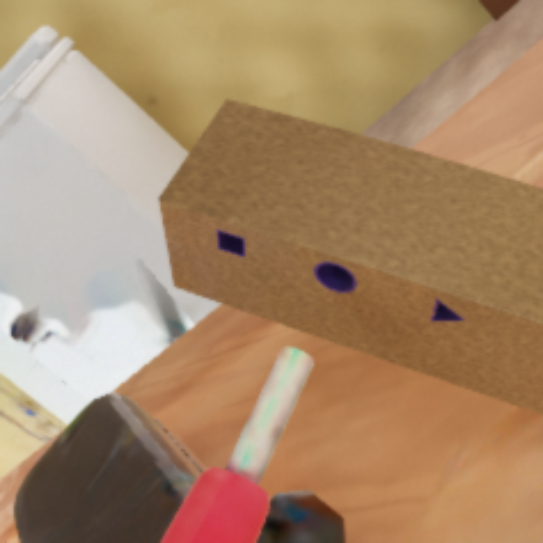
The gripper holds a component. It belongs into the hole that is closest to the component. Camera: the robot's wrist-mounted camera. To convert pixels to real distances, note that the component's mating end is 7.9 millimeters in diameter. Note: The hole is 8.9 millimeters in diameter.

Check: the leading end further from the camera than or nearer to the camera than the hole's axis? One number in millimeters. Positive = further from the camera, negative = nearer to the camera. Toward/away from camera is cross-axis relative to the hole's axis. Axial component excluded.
4
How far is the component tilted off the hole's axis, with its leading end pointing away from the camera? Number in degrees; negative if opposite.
-8
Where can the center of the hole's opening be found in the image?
[335, 277]
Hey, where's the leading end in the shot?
[298, 355]
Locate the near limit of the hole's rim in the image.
[340, 267]
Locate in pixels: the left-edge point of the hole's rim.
[317, 269]
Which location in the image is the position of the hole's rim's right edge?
[352, 286]
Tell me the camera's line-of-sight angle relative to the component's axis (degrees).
68 degrees
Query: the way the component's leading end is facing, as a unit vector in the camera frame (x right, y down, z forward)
[0.45, -0.80, 0.39]
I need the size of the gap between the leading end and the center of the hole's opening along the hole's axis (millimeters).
20 mm
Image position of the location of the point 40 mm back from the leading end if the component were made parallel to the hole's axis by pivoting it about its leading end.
[218, 513]
